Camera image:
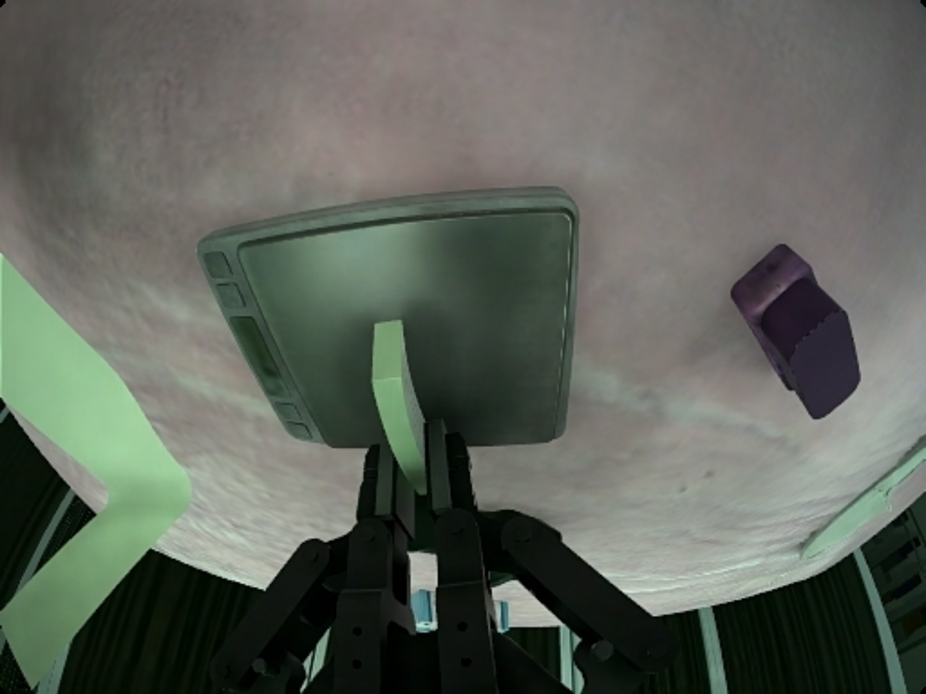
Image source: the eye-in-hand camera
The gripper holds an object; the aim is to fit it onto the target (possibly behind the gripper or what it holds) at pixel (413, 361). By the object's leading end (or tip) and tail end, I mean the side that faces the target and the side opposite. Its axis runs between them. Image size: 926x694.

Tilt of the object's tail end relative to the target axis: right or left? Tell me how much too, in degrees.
right, 10°
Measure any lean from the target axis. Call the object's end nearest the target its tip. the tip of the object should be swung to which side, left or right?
right
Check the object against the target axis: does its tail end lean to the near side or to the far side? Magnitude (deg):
far side, 8°
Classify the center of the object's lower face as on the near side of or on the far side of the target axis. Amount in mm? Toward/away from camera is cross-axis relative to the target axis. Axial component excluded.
far side, 9.2 mm
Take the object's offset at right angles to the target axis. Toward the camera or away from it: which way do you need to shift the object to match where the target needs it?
Toward
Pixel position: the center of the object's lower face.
(408, 401)
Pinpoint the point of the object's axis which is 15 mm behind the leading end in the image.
(410, 441)
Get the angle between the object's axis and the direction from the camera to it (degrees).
56°
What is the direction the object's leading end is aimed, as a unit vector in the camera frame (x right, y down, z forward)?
[-0.11, -0.75, 0.66]
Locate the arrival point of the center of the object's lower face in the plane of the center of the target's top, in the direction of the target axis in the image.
(412, 381)
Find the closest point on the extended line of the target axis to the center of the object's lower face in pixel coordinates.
(409, 381)
